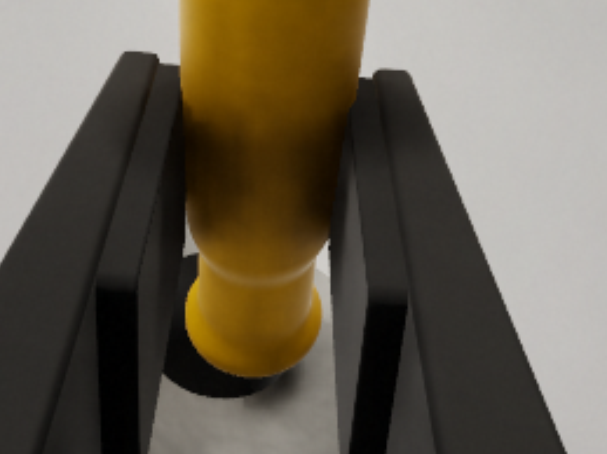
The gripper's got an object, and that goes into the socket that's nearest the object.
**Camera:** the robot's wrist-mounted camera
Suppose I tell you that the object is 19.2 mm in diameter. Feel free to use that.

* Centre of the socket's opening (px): (220,322)
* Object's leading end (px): (253,320)
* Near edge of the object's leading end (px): (228,377)
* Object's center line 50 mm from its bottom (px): (269,81)
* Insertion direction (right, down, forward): [-0.29, 0.53, 0.80]
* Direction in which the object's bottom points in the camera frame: [-0.11, 0.59, 0.80]
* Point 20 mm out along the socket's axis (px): (249,254)
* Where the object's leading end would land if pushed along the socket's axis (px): (250,327)
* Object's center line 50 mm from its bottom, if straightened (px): (356,109)

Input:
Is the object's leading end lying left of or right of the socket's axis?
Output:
Right

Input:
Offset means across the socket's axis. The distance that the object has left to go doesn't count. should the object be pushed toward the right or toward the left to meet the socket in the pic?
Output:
toward the left

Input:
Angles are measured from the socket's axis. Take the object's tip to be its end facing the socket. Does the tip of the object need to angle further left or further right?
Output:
Further left

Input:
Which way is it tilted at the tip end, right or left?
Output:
right
